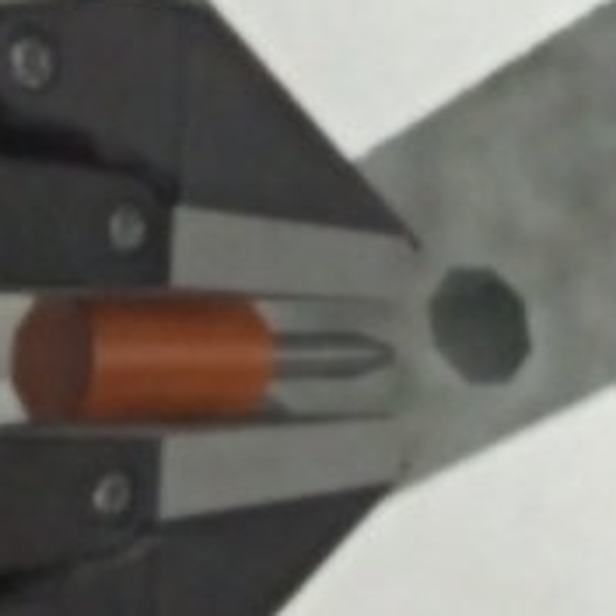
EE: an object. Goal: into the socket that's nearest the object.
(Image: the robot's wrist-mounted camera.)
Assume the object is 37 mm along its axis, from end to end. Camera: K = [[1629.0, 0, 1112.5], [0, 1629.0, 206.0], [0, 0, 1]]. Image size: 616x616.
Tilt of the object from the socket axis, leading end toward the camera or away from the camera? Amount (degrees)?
1 degree toward
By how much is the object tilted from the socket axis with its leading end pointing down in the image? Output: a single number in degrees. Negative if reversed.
16
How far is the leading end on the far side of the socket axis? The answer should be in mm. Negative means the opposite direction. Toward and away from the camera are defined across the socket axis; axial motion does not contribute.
9.4
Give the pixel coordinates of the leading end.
x=392, y=354
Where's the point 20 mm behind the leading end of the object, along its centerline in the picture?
x=224, y=357
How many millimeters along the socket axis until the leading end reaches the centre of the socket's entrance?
3.8 mm
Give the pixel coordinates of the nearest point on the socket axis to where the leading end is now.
x=454, y=335
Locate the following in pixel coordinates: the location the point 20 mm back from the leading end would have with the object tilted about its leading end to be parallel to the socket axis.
x=242, y=408
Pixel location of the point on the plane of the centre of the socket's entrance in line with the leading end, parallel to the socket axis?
x=416, y=345
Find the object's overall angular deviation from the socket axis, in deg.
16
